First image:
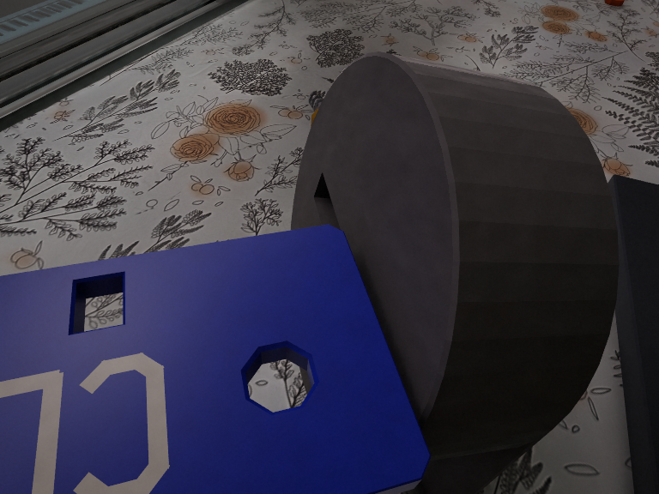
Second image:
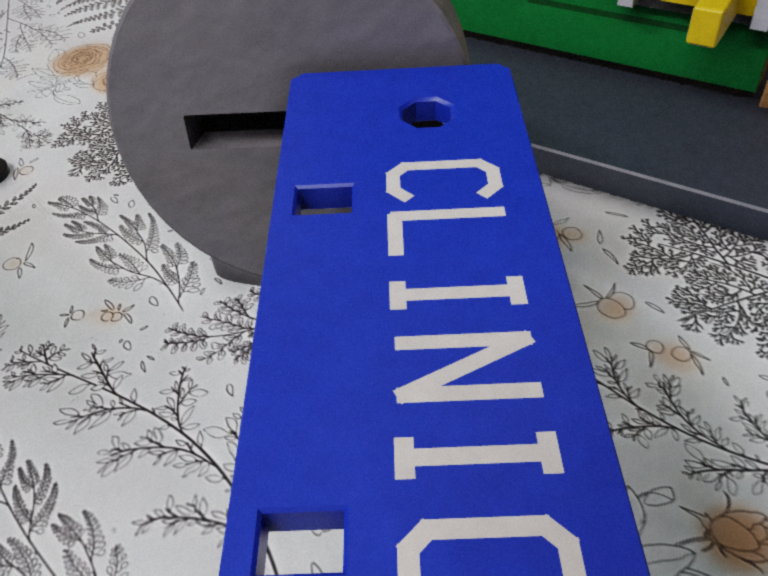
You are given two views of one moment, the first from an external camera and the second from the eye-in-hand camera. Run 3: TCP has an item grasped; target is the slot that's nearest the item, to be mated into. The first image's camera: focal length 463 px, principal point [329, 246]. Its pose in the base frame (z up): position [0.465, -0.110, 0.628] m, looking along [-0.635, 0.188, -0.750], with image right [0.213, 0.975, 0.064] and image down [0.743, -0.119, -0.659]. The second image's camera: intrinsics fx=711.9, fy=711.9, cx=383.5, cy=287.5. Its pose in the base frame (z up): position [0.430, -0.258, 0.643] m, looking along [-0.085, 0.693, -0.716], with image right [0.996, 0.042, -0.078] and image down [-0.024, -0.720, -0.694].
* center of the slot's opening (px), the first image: [339, 257]
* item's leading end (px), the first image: [377, 333]
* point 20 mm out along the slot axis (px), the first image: [268, 256]
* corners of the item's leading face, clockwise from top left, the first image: [342, 226], [435, 464], [425, 475], [339, 244]
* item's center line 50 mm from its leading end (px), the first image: [124, 388]
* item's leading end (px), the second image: [400, 79]
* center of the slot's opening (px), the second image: [290, 128]
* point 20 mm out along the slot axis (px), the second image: [277, 155]
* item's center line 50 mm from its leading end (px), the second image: [407, 195]
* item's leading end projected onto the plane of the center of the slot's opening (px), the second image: [400, 75]
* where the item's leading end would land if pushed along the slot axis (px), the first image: [393, 332]
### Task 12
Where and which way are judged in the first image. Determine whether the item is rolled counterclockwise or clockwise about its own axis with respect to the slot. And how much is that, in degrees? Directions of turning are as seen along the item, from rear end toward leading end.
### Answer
clockwise, 1 degree
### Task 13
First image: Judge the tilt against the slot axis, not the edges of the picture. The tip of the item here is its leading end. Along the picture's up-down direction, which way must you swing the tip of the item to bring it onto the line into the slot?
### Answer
Downward
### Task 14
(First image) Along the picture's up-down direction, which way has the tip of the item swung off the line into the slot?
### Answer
Upward
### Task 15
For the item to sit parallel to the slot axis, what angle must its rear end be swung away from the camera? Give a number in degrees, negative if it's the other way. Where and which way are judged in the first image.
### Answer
-8
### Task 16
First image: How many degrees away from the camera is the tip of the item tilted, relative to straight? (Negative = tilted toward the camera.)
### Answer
-8°
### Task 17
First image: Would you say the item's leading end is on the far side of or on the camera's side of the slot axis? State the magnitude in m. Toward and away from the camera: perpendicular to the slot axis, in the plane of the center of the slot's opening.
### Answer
camera's side, 0.0306 m
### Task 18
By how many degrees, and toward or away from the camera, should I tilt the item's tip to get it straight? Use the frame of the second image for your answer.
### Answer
11 degrees, away from the camera.
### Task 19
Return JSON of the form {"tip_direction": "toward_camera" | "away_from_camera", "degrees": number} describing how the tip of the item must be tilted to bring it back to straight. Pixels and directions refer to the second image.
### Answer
{"tip_direction": "away_from_camera", "degrees": 11}
